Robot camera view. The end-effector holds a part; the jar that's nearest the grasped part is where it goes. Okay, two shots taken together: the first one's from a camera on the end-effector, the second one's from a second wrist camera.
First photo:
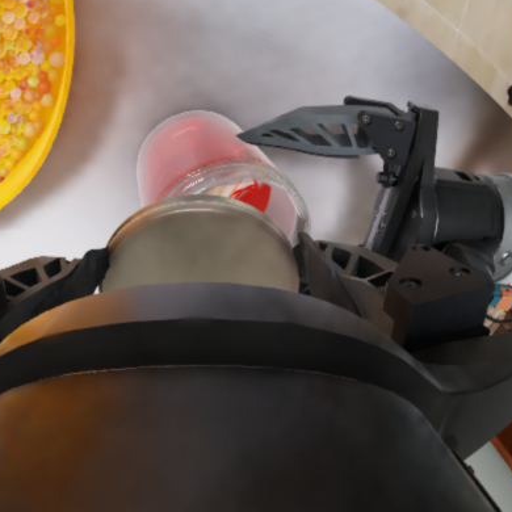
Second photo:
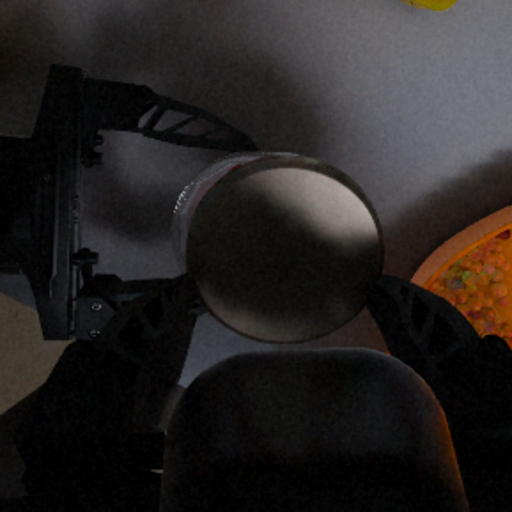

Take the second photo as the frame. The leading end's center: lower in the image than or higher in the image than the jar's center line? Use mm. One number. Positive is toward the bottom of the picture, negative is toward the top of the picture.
1.0
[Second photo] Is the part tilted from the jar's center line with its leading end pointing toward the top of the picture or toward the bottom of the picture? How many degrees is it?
Up, 9°
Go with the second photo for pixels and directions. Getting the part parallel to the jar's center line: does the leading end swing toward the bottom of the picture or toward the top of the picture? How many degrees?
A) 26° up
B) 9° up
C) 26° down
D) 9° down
D
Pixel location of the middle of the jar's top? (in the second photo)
(247, 237)
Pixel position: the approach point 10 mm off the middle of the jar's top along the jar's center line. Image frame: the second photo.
(241, 242)
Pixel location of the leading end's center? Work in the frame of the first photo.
(198, 284)
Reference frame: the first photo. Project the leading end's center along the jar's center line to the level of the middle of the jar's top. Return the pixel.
(189, 256)
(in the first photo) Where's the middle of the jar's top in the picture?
(235, 250)
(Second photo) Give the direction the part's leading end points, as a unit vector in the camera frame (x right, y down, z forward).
[-0.05, -0.29, 0.96]
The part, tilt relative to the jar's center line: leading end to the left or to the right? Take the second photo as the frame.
Left
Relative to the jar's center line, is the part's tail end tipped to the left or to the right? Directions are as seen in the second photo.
Right
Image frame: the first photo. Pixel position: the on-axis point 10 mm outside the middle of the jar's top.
(242, 263)
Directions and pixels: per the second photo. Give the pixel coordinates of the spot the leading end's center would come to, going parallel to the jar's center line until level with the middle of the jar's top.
(293, 241)
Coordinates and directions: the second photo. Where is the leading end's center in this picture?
(285, 250)
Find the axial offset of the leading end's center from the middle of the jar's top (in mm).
19.3 mm
